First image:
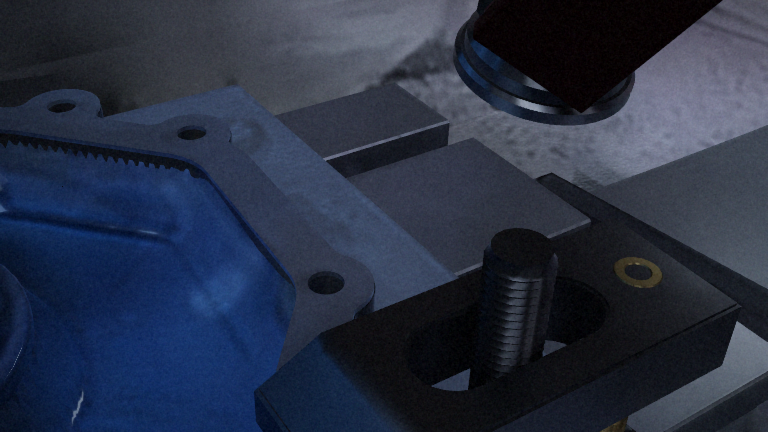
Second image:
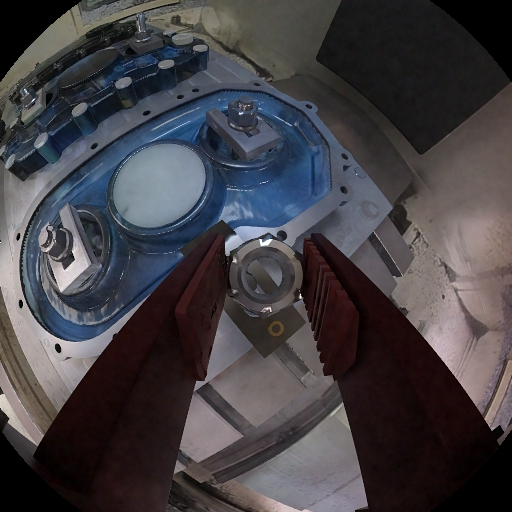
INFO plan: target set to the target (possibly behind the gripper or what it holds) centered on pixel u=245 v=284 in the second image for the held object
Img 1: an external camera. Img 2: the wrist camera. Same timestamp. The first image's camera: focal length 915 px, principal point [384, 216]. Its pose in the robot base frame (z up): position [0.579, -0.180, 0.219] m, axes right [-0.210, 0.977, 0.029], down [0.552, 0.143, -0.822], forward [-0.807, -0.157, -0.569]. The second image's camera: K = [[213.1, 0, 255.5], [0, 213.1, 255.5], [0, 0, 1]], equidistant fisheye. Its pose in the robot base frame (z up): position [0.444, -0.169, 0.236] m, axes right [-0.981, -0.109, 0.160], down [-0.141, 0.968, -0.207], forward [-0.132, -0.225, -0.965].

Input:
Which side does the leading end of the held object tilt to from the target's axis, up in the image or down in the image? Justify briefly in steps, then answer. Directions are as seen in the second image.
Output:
Leading end at [264, 275]
20 mm back along its center line: [265, 275]
If it were straight, that would be at [276, 268]
The difference has a component of 6.8 px down in the image
At about 3.05 px/mm, that's 6.8 / 3.05 = 2.2 mm
Its tail end leans asin(2.2 / 20) = 6° that way, so its leading end points up in the image
So: up
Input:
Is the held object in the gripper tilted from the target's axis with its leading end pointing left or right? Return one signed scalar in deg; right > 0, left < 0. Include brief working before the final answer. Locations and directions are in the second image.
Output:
Leading end at [264, 275]
20 mm back along its center line: [265, 275]
If it were straight, that would be at [276, 268]
The difference has a component of 10.2 px left
At about 3.0 px/mm, that's 10.2 / 3.0 = 3.4 mm
Its tail end leans asin(3.4 / 20) = 10° that way, so its leading end points right
So: +10
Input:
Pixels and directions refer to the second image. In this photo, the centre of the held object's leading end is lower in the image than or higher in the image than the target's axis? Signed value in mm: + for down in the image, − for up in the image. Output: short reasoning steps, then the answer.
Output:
Leading end at [264, 275], target at [245, 284]
Gap along the axis ≈ 36.6 mm
Pushed straight on, it lands at [251, 283]
Its miss has a component of 1.2 px up in the image
Scale that way ≈ 1.71 px/mm
Offset = 1.2 / 1.71 = 0.7 mm
So: -0.7
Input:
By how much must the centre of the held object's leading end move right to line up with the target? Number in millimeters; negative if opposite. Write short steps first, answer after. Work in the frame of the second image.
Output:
Leading end at [264, 275], target at [245, 284]
Gap along the axis ≈ 36.6 mm
Pushed straight on, it lands at [251, 283]
Its miss has a component of 6.6 px right
Scale that way ≈ 1.7 px/mm
Offset = 6.6 / 1.7 = 3.9 mm
So: -3.9
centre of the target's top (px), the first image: [522, 246]
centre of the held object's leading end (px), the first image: [542, 67]
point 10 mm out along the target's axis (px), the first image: [528, 204]
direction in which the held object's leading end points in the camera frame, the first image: [-0.12, 0.70, 0.70]
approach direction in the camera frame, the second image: [-0.16, 0.21, 0.97]
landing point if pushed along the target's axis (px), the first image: [518, 234]
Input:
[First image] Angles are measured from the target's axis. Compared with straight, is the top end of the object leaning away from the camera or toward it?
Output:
Toward
